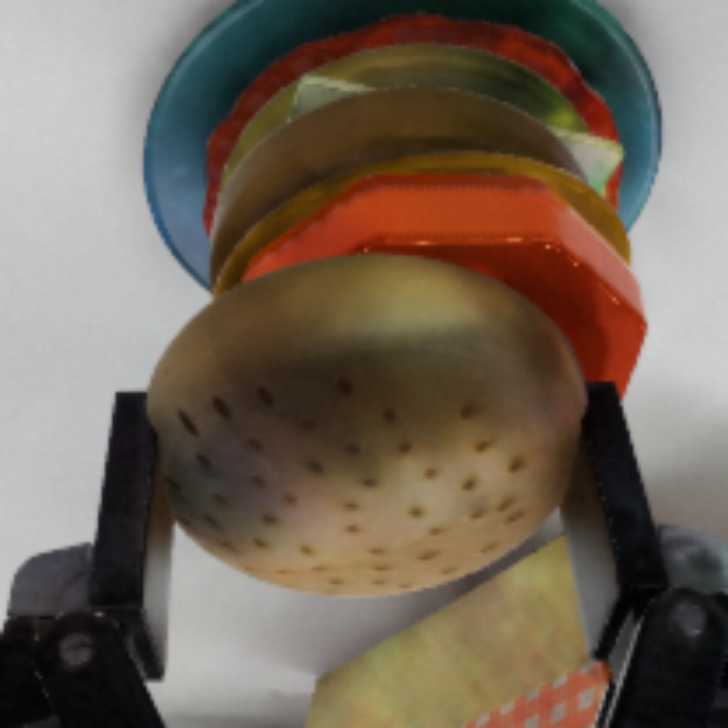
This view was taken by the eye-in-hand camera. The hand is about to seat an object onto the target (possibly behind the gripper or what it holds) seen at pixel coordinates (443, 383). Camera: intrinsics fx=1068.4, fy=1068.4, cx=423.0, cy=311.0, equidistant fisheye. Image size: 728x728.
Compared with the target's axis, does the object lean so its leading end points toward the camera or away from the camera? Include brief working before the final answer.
Leading end at (363, 415)
20 mm back along its center line: (370, 520)
If it were straight, that would be at (370, 525)
The difference has a component of 5.0 px toward the camera
At about 3.53 px/mm, that's 5.0 / 3.53 = 1.4 mm
Its rear end leans asin(1.4 / 20) = 4° that way, so its leading end points away from the camera
Answer: away
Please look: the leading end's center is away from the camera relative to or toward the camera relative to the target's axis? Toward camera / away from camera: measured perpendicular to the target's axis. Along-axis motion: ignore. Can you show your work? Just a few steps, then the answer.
Leading end at (363, 415), target at (443, 383)
Gap along the axis ≈ 3.0 mm
Pushed straight on, it lands at (362, 400)
Its miss has a component of 9.1 px away from the camera
Scale that way ≈ 3.88 px/mm
Offset = 9.1 / 3.88 = 2.3 mm
Answer: away
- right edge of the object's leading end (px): (579, 393)
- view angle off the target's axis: 52°
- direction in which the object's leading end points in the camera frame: [-0.09, -0.69, 0.72]
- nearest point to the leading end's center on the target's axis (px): (445, 398)
